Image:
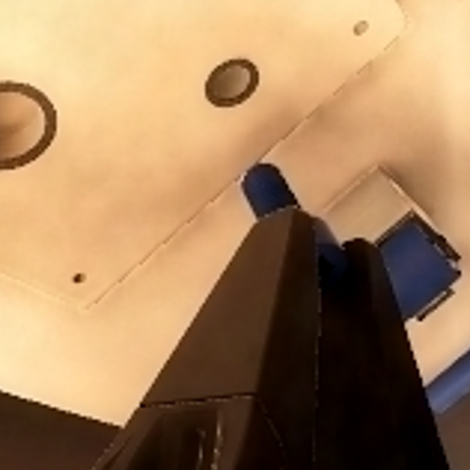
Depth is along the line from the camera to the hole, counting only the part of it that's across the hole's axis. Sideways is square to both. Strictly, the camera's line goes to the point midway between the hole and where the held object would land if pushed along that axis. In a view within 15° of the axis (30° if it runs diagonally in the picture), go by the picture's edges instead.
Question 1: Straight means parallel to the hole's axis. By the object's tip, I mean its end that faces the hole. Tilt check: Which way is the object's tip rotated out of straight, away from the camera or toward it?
The tip is rotated 10° away from the camera.

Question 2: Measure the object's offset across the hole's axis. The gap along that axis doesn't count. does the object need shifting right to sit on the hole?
yes

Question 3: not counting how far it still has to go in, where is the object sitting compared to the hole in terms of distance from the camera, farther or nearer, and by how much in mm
farther, 1.9 mm

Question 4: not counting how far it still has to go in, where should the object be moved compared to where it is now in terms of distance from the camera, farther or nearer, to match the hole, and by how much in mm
nearer, 1.9 mm

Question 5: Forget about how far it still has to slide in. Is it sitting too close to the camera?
No
